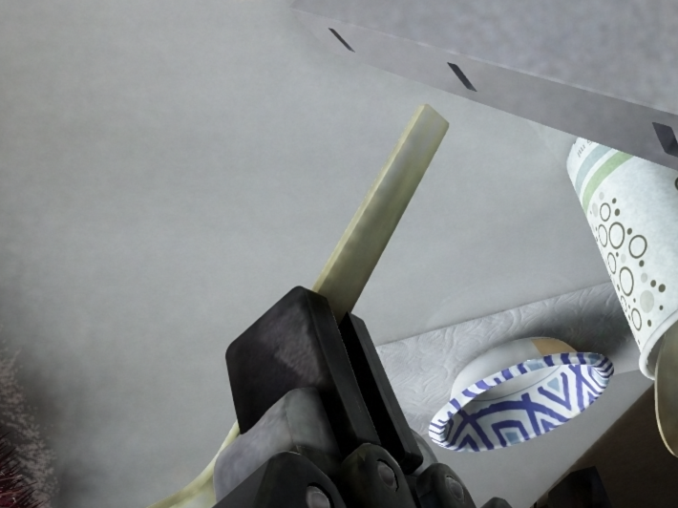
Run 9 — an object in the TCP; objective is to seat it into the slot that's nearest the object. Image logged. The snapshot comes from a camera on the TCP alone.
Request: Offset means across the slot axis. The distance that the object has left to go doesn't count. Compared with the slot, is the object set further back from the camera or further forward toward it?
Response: Further back

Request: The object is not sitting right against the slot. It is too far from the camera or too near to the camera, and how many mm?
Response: Too far from the camera, by 7 mm.

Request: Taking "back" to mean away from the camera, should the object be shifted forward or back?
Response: forward

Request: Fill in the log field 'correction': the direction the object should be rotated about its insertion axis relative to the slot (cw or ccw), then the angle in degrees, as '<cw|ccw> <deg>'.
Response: cw 11

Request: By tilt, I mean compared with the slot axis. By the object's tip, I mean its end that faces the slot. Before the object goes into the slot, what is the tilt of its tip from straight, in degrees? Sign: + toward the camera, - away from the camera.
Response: -8°

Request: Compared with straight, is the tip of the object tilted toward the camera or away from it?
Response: The tip is tilted 8° away from the camera.

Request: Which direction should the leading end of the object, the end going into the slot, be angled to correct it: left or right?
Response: right

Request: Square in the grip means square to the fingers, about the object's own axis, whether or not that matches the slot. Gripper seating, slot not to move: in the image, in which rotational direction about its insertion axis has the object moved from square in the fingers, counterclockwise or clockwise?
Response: Counterclockwise

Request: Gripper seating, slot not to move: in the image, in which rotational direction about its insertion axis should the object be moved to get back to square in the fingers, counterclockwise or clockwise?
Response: Clockwise
